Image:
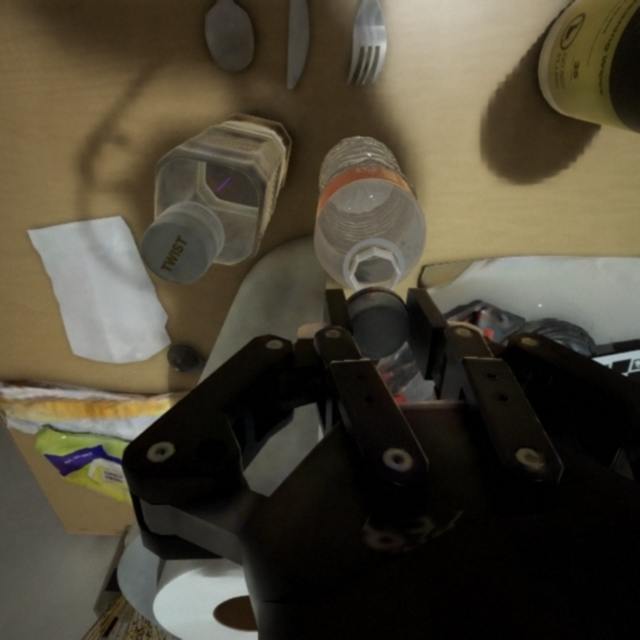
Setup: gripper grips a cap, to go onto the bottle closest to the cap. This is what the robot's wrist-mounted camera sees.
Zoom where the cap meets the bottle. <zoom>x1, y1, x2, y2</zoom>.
<zoom>280, 220, 440, 380</zoom>
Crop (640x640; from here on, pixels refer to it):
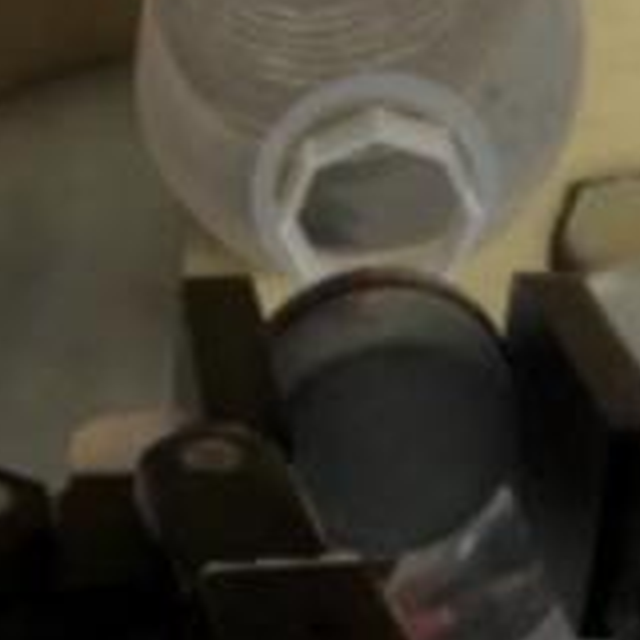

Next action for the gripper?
Swing the cap's tail end 5.6° left and 3.9° away from the camera, pivoting on its leading end. Move the cap 4.0 mm right and 2.2 mm toward the camera. Then guide it straight on.

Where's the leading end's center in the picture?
(372, 398)

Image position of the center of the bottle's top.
(380, 224)

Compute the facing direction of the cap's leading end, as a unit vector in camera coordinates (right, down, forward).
[-0.05, -0.46, 0.88]

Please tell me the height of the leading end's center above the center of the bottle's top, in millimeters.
34.9 mm

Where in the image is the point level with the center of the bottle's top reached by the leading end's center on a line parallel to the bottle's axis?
(350, 245)

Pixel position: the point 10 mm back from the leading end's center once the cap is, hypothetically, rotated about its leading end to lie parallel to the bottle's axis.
(380, 452)
